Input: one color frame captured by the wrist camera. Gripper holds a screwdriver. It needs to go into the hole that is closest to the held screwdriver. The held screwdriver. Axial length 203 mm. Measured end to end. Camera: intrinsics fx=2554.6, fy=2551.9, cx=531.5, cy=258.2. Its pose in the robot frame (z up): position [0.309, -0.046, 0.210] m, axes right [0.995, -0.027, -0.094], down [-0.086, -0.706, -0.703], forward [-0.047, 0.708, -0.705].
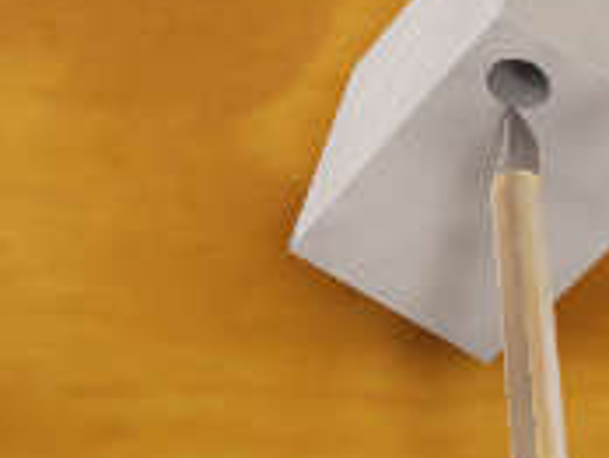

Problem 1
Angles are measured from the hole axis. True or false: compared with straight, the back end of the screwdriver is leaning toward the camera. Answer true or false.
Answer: false
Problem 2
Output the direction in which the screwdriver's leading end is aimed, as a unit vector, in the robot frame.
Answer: [-0.03, 0.99, 0.16]
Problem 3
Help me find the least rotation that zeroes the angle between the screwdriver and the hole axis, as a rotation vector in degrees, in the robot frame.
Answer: [-9, 2, -14]
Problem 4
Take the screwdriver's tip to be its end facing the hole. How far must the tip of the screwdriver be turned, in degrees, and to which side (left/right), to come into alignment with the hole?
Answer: 16 degrees, right
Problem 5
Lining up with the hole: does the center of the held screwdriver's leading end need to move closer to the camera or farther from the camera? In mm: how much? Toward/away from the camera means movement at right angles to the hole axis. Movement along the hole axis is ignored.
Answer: closer, 0.2 mm
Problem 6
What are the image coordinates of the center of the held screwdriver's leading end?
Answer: x=509, y=107
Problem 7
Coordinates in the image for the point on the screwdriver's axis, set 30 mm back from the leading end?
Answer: x=530, y=357
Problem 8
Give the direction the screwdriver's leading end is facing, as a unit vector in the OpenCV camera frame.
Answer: [-0.07, -0.80, 0.59]
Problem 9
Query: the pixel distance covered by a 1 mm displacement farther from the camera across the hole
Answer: 7.3
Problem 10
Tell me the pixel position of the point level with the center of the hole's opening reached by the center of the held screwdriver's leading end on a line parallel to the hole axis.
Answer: x=516, y=85
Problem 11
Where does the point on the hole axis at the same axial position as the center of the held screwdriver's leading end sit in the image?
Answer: x=511, y=106
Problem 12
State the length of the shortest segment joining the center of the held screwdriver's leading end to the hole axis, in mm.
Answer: 0.3 mm
